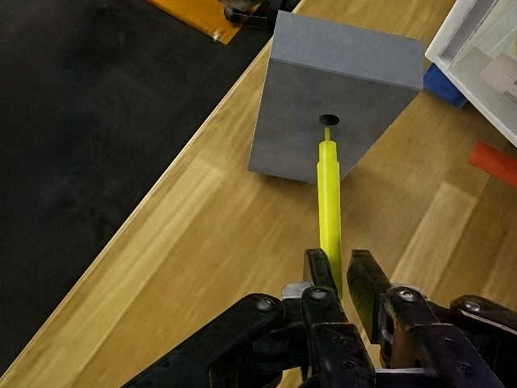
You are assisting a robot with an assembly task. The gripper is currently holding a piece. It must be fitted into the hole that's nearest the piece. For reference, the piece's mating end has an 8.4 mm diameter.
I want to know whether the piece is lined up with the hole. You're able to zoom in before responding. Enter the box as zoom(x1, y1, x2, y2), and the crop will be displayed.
zoom(270, 80, 380, 190)
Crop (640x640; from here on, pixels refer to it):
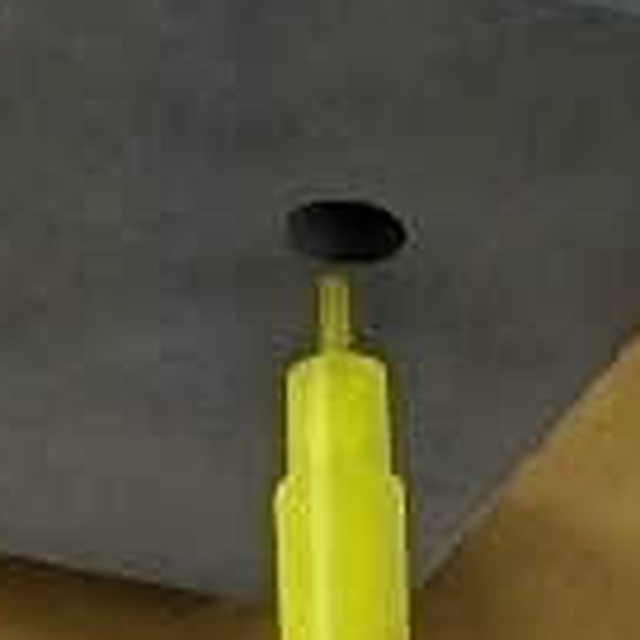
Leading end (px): [333, 277]
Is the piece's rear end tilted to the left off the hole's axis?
No
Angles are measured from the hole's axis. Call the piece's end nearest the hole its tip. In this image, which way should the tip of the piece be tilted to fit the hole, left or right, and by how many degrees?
Right, 8 degrees
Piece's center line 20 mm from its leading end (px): [340, 485]
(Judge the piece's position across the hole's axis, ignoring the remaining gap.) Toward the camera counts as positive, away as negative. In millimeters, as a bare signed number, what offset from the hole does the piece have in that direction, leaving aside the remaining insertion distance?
-4
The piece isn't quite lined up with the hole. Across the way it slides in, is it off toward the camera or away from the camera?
away
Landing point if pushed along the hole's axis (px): [335, 257]
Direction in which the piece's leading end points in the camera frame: [0.03, -0.94, 0.34]
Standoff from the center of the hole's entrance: 2 mm
